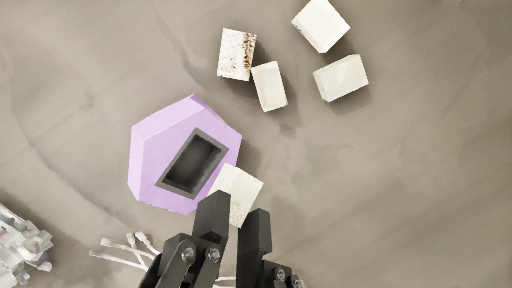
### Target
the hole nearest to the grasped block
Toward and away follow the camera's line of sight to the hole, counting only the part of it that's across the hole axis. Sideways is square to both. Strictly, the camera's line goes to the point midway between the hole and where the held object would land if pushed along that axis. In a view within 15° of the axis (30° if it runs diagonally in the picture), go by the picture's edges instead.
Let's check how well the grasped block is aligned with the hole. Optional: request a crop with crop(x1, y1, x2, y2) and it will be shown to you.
crop(100, 120, 240, 260)
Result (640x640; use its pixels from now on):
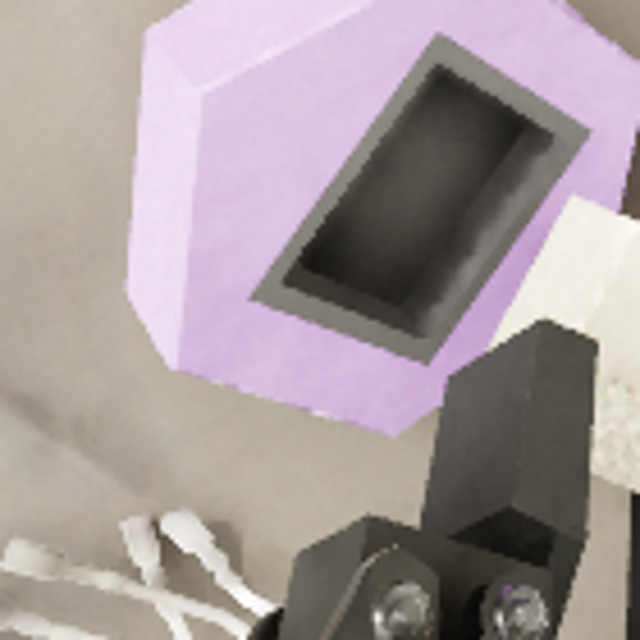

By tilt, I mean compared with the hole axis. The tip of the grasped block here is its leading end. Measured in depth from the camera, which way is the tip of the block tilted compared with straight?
Away from the camera
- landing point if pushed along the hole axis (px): (499, 251)
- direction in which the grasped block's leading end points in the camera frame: [-0.59, -0.15, 0.79]
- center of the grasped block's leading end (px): (574, 323)
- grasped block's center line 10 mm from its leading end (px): (622, 350)

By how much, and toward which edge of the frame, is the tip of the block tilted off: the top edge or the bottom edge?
8° toward the bottom edge

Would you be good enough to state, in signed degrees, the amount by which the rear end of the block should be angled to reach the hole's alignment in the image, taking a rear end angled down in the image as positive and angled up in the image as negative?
+8°

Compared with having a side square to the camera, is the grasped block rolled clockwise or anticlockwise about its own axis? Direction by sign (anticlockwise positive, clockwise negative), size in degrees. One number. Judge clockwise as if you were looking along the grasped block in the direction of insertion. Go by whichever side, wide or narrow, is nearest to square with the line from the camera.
2
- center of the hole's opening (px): (432, 209)
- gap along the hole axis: 16.8 mm

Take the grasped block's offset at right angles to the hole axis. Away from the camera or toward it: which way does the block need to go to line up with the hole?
toward

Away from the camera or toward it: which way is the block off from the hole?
away
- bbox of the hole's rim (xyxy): [279, 61, 568, 342]
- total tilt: 15°
